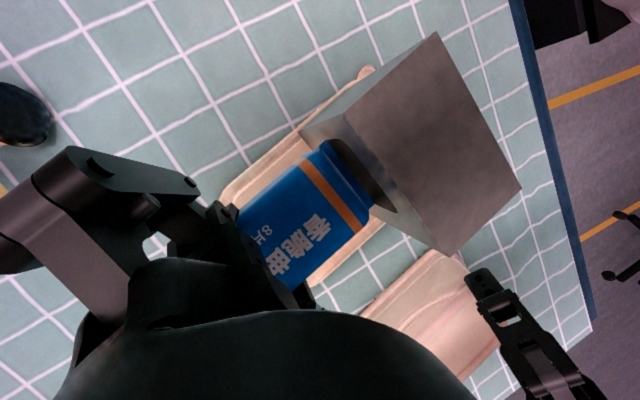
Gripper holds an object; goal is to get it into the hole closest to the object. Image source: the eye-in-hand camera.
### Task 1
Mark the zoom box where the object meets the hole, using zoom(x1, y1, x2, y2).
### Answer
zoom(210, 110, 420, 320)
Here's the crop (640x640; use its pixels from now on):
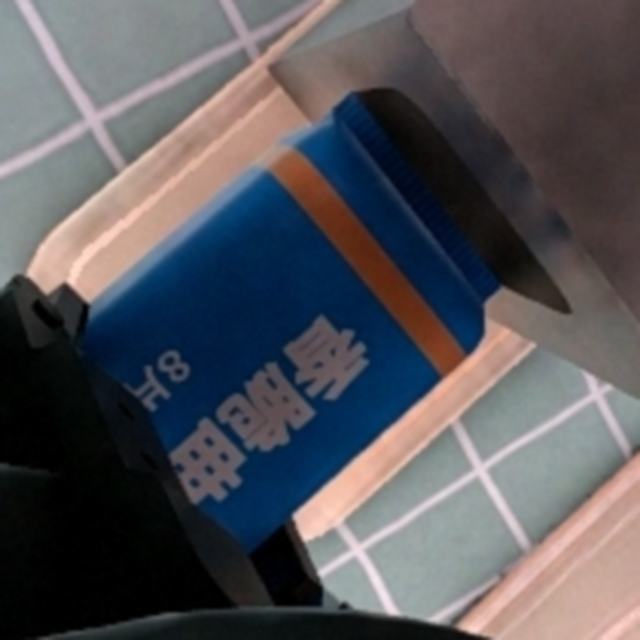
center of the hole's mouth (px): (457, 201)
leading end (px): (430, 193)
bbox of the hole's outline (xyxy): [343, 84, 587, 325]
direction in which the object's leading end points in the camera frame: [0.75, -0.66, 0.07]
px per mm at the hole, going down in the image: 5.0
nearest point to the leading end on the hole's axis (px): (445, 211)
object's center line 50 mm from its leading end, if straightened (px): (243, 363)
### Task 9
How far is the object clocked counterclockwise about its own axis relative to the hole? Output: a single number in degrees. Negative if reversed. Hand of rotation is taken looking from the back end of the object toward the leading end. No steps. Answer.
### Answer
1
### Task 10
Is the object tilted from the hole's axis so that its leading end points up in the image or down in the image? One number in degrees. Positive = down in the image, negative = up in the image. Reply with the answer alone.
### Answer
1
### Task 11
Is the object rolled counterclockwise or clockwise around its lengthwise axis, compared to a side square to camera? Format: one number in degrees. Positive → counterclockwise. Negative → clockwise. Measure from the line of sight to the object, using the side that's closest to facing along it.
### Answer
-16
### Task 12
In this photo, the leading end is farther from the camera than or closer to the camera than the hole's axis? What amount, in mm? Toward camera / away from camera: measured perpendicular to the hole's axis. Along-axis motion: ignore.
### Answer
Unclear from this view: probably between 6.0 mm closer and 5.0 mm farther. I'd look again from closer, or from another side.
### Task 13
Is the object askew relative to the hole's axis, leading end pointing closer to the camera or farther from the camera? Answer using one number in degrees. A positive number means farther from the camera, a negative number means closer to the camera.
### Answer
0
